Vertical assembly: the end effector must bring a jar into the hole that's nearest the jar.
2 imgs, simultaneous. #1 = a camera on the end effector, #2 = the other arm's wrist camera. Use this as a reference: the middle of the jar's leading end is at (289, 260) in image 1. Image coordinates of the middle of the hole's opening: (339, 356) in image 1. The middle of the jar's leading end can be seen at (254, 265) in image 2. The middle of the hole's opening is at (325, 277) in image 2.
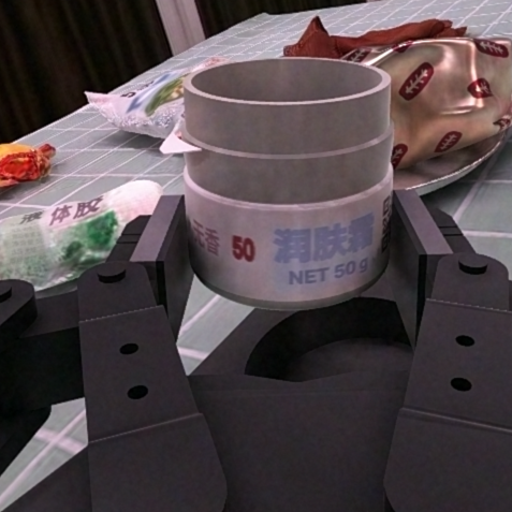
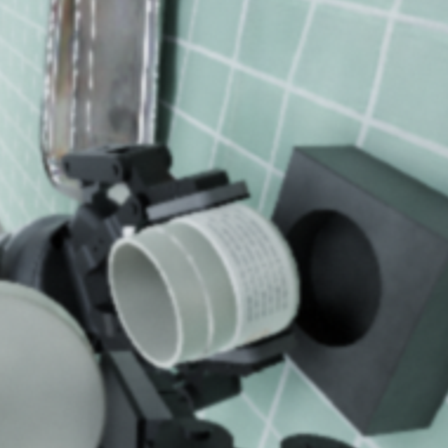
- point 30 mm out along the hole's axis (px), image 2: (253, 282)
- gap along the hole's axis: 29.6 mm
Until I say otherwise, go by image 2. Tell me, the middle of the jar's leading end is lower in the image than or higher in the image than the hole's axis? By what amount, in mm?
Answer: 6.2 mm higher
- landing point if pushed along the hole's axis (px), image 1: (315, 358)
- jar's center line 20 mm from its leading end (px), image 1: (288, 184)
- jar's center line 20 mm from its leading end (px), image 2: (206, 281)
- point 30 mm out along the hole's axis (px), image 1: (313, 255)
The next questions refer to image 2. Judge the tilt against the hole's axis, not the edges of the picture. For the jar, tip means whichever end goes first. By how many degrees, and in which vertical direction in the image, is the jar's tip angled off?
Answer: 13° up
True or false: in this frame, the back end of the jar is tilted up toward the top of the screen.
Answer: False
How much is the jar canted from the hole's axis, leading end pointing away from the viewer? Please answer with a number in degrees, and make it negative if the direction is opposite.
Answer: 0
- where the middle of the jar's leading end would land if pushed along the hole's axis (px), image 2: (325, 260)
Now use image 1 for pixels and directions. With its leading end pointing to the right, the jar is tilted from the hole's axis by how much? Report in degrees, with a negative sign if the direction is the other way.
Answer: -13
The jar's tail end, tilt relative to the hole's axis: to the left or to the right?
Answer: right
